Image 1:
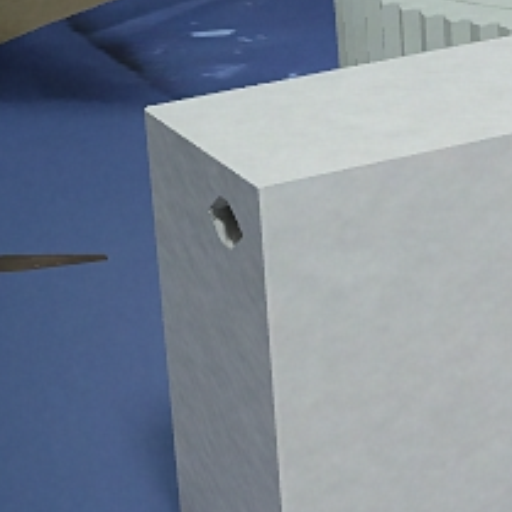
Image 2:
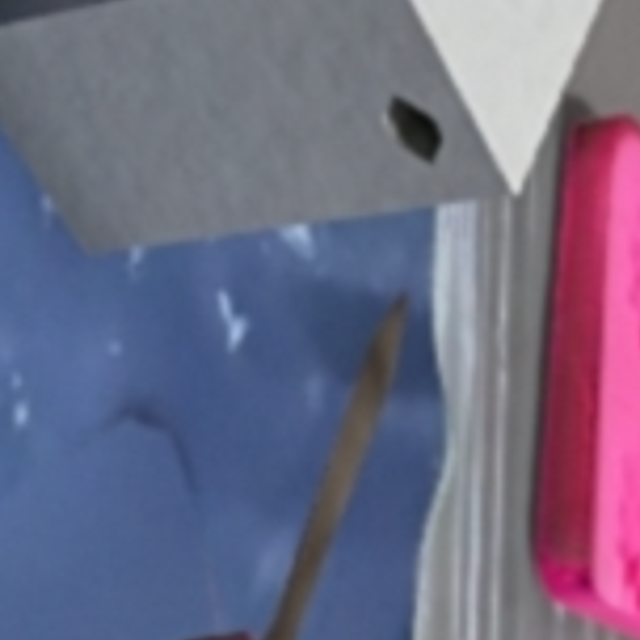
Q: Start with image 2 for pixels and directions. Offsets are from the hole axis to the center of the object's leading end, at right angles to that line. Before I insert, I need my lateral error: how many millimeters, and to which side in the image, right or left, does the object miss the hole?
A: 6.3 mm, right
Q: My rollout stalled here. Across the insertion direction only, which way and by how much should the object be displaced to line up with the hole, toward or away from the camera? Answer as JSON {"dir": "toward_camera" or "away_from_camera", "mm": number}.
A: {"dir": "toward_camera", "mm": 3.7}
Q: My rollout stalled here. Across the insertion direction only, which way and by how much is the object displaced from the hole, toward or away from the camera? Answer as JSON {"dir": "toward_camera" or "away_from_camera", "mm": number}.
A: {"dir": "away_from_camera", "mm": 3.7}
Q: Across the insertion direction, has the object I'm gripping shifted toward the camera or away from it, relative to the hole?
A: It has shifted away from the camera.
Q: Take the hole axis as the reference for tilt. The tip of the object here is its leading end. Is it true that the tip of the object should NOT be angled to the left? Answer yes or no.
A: yes
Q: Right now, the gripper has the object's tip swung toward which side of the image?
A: Left
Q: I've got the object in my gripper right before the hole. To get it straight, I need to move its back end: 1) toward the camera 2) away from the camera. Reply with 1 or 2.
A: 2
